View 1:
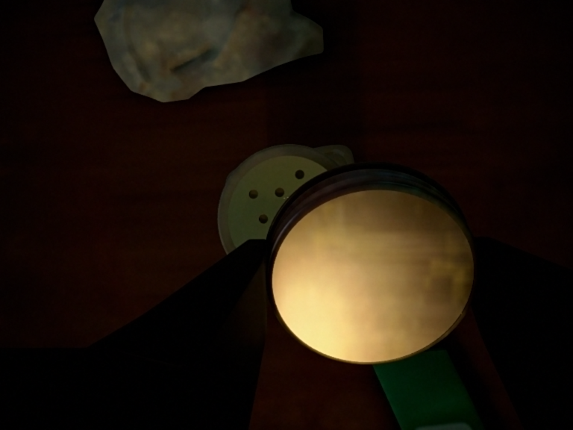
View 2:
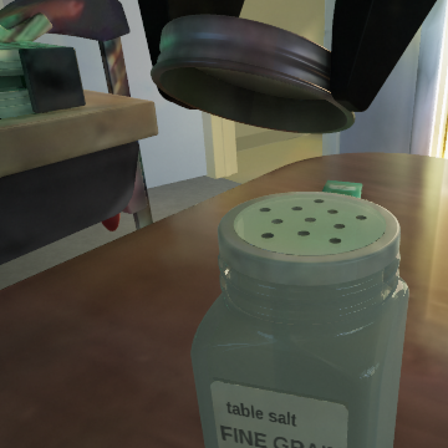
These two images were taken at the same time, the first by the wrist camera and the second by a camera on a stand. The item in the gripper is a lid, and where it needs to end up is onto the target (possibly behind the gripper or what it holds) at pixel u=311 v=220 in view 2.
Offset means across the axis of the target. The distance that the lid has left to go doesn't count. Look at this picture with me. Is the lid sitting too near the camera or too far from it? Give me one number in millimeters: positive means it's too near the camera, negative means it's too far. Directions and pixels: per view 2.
-19.9 mm
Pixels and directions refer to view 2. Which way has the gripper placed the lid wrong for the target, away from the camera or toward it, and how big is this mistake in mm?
Away from the camera, 19.9 mm.
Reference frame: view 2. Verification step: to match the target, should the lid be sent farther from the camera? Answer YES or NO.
NO
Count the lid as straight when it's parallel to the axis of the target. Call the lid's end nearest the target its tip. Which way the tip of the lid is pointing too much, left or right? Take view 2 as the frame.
It points too much to the left.
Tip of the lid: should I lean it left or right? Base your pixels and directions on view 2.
Right.
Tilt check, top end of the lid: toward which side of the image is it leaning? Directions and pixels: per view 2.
Right
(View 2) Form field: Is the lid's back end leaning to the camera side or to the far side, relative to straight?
The back end leans 26° to the far side.
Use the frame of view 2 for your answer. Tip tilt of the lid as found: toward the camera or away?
As found, the tip is tilted 26° toward the camera.
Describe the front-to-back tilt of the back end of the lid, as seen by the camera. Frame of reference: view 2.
Leaning away from the camera
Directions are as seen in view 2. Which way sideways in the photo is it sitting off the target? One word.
left
